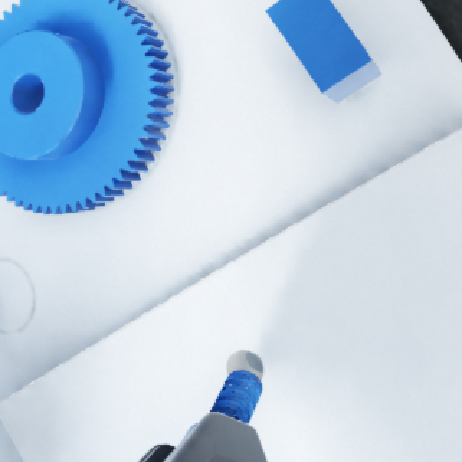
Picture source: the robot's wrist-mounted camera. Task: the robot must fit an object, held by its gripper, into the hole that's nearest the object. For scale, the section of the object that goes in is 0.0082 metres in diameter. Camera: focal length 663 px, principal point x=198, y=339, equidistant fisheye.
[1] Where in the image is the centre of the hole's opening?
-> x=244, y=369
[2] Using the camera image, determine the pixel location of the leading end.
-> x=244, y=384
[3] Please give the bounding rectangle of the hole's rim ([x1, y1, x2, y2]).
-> [226, 350, 263, 387]
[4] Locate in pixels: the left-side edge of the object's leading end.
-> x=226, y=382
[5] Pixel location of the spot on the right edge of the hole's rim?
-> x=263, y=371
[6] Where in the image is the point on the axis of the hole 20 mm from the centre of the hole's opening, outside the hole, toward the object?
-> x=213, y=393
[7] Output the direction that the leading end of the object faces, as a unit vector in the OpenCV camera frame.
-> [0.32, -0.53, 0.79]
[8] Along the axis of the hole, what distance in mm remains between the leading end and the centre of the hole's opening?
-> 9.9 mm
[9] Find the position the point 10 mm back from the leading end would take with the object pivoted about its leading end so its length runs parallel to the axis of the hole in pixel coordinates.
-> x=228, y=397
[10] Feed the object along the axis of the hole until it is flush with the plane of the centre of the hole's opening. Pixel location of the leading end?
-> x=258, y=372
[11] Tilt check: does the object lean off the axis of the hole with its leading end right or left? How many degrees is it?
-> left, 3 deg
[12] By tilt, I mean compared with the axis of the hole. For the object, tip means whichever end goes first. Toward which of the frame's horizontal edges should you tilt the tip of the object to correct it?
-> Toward the bottom edge
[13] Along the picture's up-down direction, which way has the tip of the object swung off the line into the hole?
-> Upward
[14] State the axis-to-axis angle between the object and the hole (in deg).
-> 20 deg
